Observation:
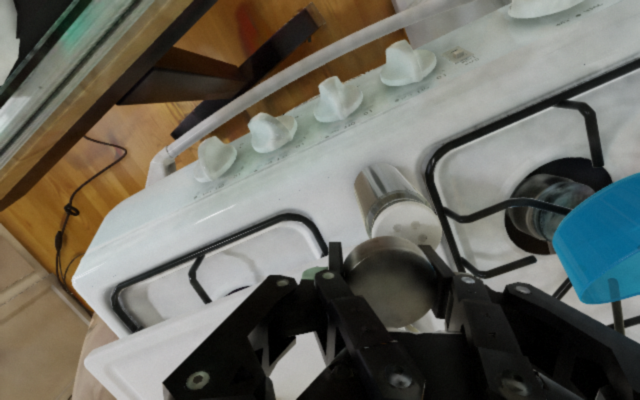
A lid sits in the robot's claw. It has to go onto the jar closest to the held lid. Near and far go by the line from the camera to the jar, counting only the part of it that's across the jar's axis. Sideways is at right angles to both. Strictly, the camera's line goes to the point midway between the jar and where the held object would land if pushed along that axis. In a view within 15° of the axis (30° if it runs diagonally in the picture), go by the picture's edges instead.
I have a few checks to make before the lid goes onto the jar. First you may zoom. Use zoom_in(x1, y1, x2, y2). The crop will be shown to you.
zoom_in(260, 120, 490, 350)
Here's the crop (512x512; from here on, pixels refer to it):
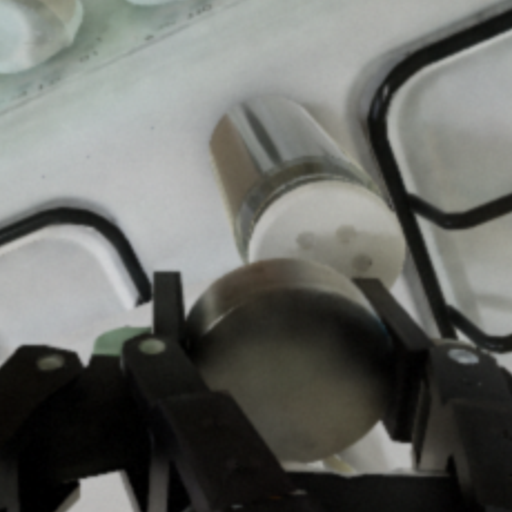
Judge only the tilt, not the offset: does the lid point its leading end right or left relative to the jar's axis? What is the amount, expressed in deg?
1° left
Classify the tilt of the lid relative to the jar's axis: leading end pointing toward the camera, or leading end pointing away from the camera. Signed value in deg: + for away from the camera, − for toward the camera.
1
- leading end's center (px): [277, 344]
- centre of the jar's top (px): [329, 260]
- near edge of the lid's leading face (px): [239, 265]
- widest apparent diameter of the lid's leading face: 196 px
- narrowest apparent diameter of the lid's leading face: 166 px
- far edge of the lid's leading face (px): [311, 417]
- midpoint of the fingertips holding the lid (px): [260, 305]
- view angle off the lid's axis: 35°
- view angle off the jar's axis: 31°
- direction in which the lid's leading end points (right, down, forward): [0.01, -0.33, 0.95]
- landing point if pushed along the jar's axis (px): [258, 287]
